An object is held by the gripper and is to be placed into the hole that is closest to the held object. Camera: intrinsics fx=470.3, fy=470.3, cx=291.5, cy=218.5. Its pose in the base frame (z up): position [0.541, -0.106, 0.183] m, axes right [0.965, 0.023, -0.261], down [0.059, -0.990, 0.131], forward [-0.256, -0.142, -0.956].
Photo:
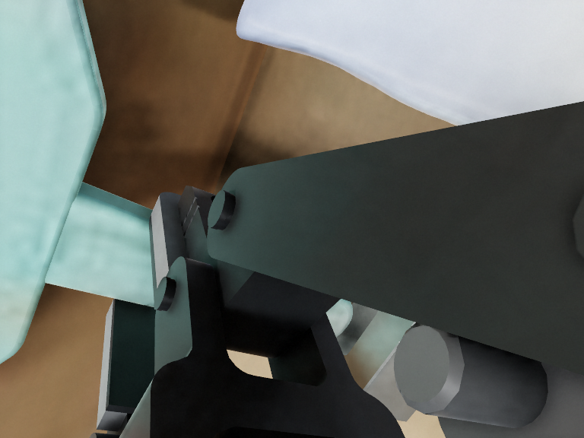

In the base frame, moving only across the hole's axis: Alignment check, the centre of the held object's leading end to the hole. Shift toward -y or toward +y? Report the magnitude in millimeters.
+y, 0.6 mm
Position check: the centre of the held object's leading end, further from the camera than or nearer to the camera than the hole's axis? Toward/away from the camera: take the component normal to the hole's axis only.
Further
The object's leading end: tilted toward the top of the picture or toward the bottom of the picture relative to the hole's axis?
Down
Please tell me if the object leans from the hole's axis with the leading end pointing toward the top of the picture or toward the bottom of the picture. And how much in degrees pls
Down, 1.5 degrees
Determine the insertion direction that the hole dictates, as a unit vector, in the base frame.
[0.75, -0.34, -0.57]
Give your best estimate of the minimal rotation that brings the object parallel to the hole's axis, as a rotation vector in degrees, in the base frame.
[1, -2, 2]
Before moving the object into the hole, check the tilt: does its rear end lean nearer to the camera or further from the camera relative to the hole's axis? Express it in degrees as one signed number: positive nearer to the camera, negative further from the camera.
2.1
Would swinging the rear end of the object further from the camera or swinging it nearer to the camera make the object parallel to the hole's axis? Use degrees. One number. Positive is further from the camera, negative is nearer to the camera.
2.1
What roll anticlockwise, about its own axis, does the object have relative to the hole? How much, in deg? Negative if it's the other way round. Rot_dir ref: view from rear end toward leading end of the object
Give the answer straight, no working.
3.7
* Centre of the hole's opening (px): [355, 320]
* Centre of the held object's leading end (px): [343, 318]
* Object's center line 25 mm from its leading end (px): [271, 296]
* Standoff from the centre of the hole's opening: 2.8 mm
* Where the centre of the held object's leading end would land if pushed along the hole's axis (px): [351, 320]
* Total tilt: 2.6 degrees
